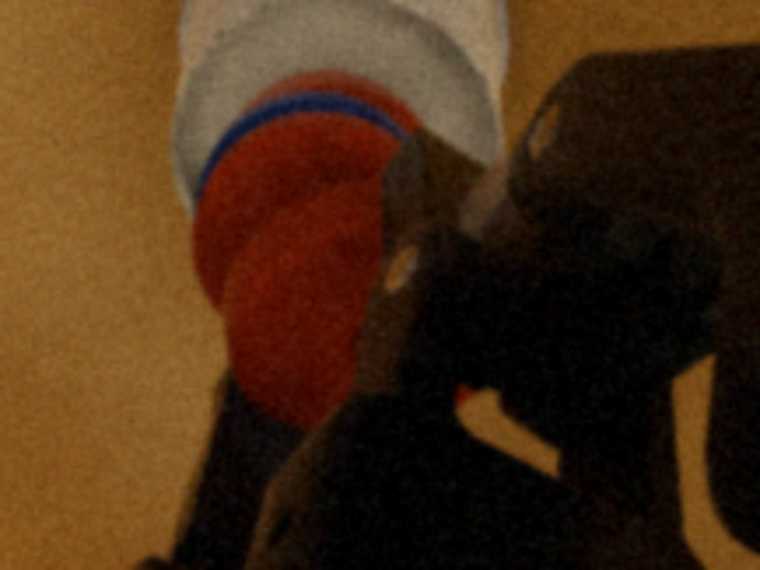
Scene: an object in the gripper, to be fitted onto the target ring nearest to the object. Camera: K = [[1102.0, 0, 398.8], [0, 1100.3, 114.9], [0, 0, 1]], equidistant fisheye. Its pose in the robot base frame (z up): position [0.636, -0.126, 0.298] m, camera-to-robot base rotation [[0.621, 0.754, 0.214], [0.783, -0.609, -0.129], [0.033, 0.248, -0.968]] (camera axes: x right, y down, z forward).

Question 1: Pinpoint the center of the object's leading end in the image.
[363, 294]
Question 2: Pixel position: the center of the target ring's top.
[318, 251]
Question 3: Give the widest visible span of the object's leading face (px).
283 px
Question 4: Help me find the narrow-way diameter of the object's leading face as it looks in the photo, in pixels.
217 px
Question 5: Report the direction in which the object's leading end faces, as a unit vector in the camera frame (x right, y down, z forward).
[-0.23, -0.48, 0.85]
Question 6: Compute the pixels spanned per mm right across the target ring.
6.9
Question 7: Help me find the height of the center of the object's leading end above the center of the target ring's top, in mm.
15.4 mm
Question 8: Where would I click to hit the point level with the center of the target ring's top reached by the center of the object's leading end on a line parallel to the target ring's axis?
[363, 252]
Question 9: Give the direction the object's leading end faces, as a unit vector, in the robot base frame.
[-0.32, 0.00, -0.95]
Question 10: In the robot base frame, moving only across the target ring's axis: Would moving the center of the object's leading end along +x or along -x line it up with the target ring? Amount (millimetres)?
-x, 4.1 mm
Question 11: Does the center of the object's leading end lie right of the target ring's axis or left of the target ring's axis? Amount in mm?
right, 6.4 mm
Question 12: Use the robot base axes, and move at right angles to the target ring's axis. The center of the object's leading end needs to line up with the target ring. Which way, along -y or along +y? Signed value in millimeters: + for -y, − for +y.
4.9
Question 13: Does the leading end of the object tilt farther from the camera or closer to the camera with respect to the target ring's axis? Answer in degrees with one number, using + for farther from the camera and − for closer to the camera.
-14.2
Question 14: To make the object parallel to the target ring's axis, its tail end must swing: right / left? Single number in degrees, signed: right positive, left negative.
-12.0
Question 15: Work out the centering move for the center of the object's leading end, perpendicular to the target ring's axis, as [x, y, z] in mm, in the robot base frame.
[-4.1, -4.9, 0.0]
